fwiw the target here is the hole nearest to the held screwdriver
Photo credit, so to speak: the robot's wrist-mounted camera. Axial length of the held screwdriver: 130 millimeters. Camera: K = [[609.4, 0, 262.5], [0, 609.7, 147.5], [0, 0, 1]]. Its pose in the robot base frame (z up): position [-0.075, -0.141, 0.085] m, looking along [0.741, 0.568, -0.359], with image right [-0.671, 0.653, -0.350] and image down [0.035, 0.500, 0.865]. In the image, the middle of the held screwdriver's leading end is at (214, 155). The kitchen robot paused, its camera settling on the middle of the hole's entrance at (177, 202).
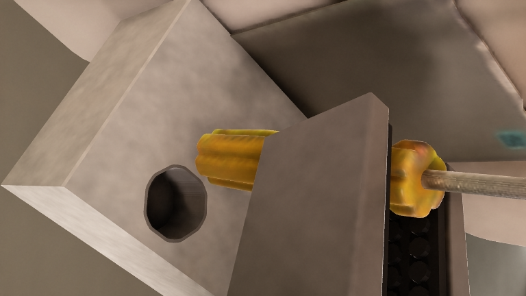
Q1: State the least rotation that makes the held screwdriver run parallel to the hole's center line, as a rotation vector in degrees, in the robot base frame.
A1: [0, -6, -2]
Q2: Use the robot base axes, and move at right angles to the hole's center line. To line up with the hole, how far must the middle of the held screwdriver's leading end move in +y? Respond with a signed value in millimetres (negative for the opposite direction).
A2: 8.1
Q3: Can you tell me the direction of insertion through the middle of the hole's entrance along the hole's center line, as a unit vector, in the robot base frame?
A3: [1.00, 0.00, 0.00]
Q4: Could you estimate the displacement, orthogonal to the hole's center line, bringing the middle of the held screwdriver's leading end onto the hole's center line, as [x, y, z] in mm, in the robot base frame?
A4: [0.0, 8.1, 8.2]
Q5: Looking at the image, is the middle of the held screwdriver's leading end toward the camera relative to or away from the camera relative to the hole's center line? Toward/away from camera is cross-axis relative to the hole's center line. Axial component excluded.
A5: toward
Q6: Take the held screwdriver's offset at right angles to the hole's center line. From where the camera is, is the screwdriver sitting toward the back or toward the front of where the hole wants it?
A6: front
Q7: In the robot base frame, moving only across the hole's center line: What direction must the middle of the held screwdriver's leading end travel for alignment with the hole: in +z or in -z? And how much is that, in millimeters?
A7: +z, 8.2 mm
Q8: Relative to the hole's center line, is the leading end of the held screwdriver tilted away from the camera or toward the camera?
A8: away
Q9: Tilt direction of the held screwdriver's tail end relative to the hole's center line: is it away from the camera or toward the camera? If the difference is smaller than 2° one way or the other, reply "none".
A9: toward
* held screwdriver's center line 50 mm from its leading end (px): (387, 172)
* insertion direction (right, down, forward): [-0.67, 0.04, 0.74]
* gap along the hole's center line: 19.3 mm
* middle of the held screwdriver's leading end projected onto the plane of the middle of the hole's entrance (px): (166, 157)
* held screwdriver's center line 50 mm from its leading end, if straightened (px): (403, 147)
